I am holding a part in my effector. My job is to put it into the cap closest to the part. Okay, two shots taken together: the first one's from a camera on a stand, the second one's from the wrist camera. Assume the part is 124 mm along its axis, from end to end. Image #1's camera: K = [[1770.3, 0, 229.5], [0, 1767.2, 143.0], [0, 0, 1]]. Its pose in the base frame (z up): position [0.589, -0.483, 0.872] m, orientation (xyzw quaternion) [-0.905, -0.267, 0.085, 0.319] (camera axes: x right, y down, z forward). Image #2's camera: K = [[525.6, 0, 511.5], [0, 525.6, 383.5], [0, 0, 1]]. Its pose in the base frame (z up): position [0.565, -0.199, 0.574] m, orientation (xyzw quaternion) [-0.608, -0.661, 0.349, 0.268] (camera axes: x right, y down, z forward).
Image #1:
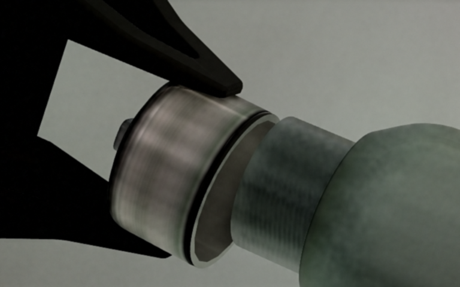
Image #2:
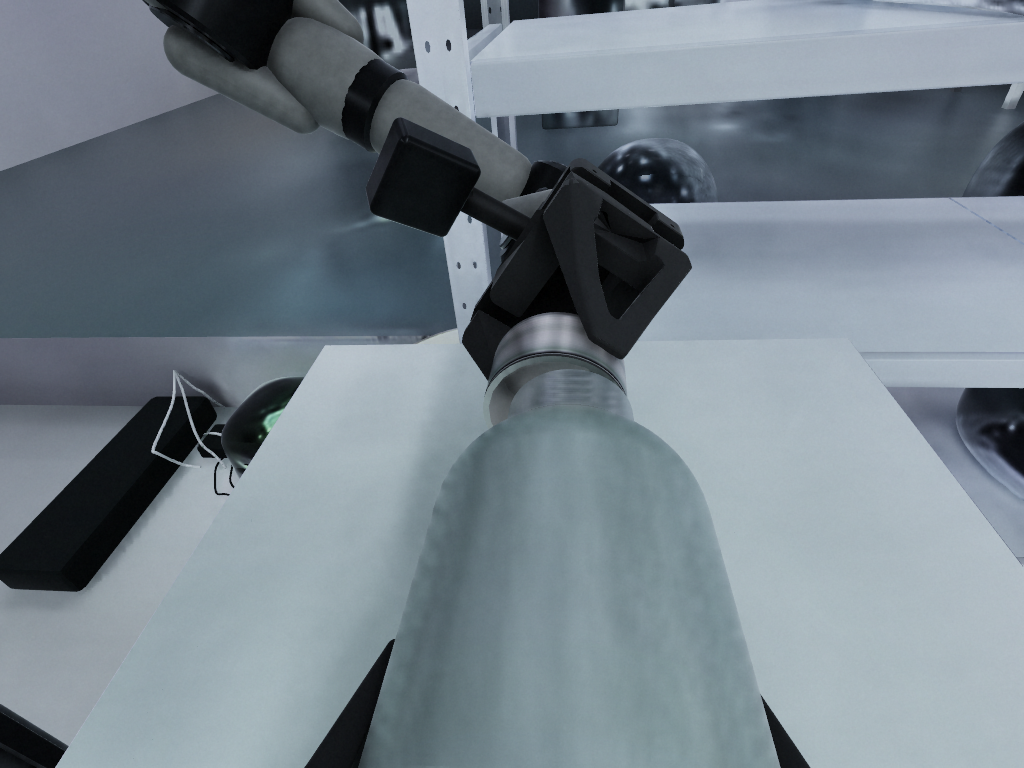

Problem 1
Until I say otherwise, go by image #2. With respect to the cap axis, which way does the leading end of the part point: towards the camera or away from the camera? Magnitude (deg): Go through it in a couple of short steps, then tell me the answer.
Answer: Leading end at (569, 421)
50 mm back along its center line: (568, 540)
If it were straight, that would be at (563, 548)
The difference has a component of 8.3 px towards the camera
At about 2.27 px/mm, that's 8.3 / 2.27 = 3.7 mm
Its tail end leans asin(3.7 / 50) = 4° that way, so its leading end points away from the camera
So: 4° away

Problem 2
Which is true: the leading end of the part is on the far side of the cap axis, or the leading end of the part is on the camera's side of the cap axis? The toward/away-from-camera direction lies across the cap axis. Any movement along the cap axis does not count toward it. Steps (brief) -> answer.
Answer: Image #2: leading end at (569, 421), cap at (554, 415)
Image #1: leading end at (267, 182), cap at (237, 191)
Let g be the gap along the axis, d the offset away from image #2's camera, and s the offset to the right in image #2
s ≈ 5.4 mm
In image #2 it looks 1.7 mm out along the axis: 0.67 g + 0.75 d - 0.02 s = 1.7
In image #1 it looks 6.6 mm out along the axis: 0.95 g + 0.25 d + 0.18 s = 6.6
Solving: g = 6.9 mm, d = -3.8 mm
So: camera's side

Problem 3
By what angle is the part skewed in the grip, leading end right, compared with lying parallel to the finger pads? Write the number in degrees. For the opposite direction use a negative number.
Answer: 1

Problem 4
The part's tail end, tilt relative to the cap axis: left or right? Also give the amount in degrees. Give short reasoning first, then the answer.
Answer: Leading end at (569, 421)
50 mm back along its center line: (568, 540)
If it were straight, that would be at (563, 548)
The difference has a component of 3.8 px right
At about 3.84 px/mm, that's 3.8 / 3.84 = 1.0 mm
Its tail end leans asin(1.0 / 50) = 1° that way, so its leading end points left
So: 1° right
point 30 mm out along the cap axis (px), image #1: (323, 236)
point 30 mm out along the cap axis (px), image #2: (549, 479)
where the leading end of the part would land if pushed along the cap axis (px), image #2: (570, 407)
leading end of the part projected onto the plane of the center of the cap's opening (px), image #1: (247, 171)
